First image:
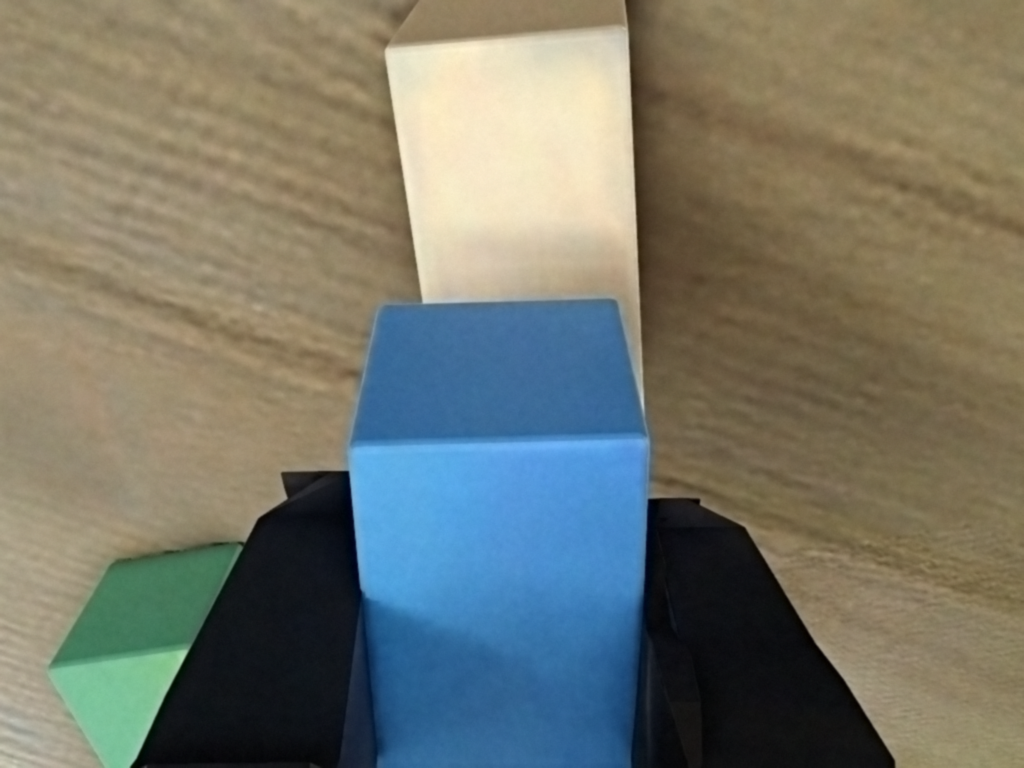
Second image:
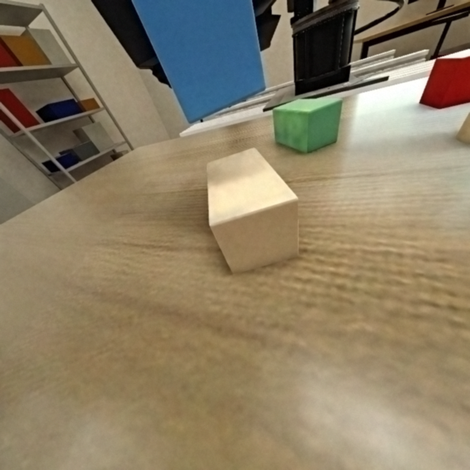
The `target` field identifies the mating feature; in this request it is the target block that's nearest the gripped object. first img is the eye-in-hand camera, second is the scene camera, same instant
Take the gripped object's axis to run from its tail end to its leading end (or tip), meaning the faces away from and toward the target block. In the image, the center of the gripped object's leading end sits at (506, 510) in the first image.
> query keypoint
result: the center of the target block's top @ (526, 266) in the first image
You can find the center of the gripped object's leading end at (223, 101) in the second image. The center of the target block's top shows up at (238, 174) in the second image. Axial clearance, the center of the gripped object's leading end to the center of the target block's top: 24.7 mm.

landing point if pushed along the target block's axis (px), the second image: (237, 157)
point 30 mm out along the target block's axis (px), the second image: (216, 87)
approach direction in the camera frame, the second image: [0.25, 0.70, 0.66]
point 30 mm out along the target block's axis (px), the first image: (510, 379)

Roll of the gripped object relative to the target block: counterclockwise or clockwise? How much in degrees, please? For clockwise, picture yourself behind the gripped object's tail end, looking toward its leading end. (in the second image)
clockwise, 5.4°

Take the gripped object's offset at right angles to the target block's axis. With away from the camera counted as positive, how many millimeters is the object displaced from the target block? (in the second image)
21.7 mm
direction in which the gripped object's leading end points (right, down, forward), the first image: [-0.01, -0.50, 0.87]
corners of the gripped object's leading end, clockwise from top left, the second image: (201, 106), (247, 85), (267, 89), (184, 127)
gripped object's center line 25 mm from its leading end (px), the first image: (508, 655)
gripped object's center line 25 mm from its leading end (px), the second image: (196, 14)
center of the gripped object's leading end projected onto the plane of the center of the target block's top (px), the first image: (518, 406)
